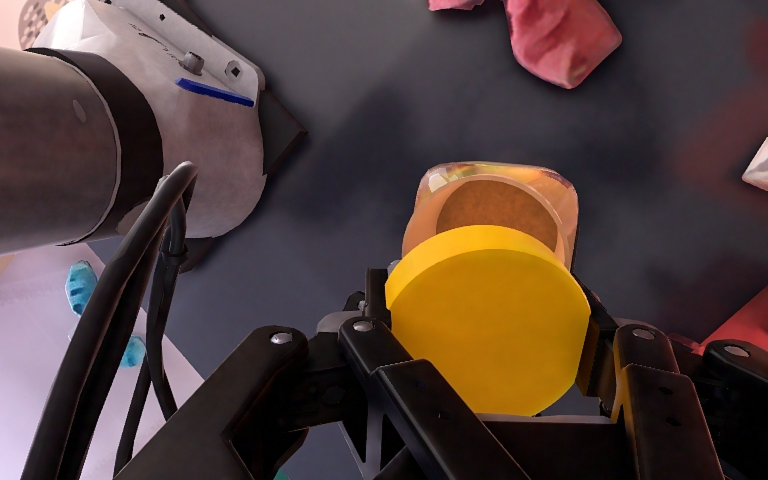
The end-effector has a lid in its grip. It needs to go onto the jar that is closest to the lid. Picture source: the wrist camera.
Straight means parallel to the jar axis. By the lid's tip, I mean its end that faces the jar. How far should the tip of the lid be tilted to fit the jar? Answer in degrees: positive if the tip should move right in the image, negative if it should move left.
+16.8°
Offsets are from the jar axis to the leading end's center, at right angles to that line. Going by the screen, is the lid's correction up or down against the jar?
The correction is up on the screen.
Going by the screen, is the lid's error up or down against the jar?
The error is down on the screen.
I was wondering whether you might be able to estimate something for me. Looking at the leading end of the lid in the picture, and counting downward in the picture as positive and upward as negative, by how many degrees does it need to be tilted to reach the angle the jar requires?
+13.9°
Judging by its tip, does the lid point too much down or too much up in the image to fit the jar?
up
